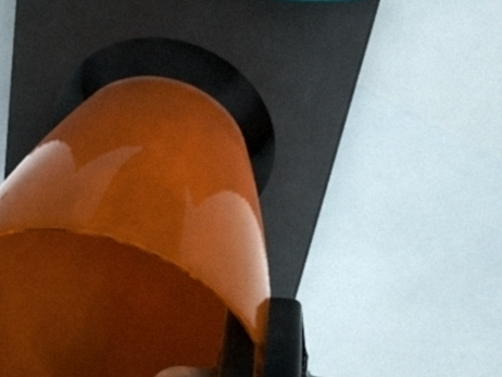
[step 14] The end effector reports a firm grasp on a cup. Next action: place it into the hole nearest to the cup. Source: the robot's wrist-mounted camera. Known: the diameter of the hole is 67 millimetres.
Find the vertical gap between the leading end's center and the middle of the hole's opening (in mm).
4.1
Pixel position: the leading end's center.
(158, 149)
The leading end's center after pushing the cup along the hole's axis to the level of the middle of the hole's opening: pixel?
(161, 142)
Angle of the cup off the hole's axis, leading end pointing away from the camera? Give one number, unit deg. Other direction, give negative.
-7
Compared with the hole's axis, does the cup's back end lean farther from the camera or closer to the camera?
farther
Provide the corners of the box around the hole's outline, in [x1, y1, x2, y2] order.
[52, 37, 275, 236]
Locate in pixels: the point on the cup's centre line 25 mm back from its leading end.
(140, 203)
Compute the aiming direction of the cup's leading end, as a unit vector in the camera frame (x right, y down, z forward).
[0.27, -0.52, 0.81]
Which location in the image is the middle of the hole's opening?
(159, 142)
